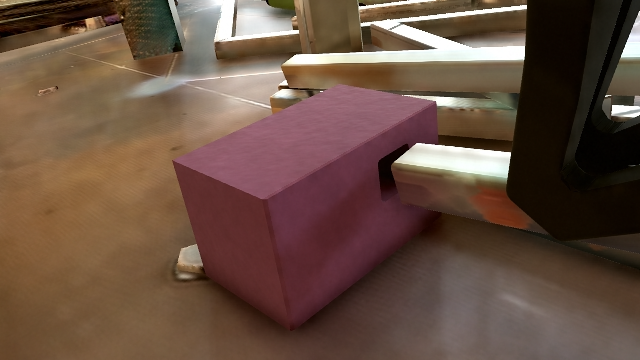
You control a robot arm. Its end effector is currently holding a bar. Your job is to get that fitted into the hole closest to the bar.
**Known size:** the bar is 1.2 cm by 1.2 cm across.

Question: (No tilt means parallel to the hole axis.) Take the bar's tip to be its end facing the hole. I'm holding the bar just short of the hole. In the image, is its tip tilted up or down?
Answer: Down
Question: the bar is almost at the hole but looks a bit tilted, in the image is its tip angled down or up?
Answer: its tip is angled down.
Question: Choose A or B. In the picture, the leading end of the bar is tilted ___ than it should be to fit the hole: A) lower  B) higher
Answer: A
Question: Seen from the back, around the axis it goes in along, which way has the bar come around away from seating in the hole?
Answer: Counterclockwise
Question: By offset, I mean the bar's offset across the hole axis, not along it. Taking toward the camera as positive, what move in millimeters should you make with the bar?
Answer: -2.5 mm
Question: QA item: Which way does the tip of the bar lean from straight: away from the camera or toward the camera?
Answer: The tip leans 5° away from the camera.
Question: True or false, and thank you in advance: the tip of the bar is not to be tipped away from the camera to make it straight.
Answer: True
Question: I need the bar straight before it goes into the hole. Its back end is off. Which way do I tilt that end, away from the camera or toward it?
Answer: Away from the camera.
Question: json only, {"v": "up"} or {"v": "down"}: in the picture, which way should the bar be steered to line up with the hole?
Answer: {"v": "down"}
